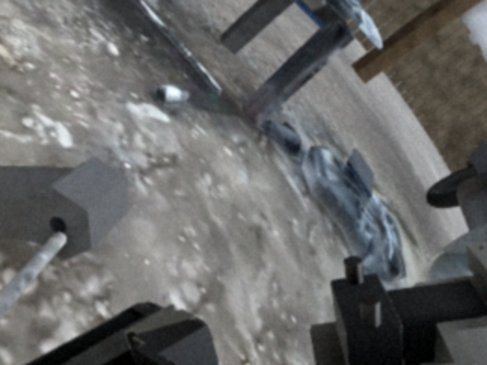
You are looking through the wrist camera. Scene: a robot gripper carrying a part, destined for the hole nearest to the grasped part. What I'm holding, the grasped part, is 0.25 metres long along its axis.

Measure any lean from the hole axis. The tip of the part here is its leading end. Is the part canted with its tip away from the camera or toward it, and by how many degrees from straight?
Tip away from the camera, 8°
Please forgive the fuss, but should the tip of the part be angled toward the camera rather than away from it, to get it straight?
Yes
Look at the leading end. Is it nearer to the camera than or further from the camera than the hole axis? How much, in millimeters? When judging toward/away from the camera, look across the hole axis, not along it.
2.1 mm further
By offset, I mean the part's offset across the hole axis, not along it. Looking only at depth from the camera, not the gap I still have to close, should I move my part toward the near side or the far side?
Toward the near side.
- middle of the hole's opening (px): (57, 225)
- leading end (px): (59, 238)
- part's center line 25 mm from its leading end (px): (43, 256)
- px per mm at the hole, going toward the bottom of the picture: 1.7
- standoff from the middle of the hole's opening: 4.3 mm
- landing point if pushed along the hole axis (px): (63, 235)
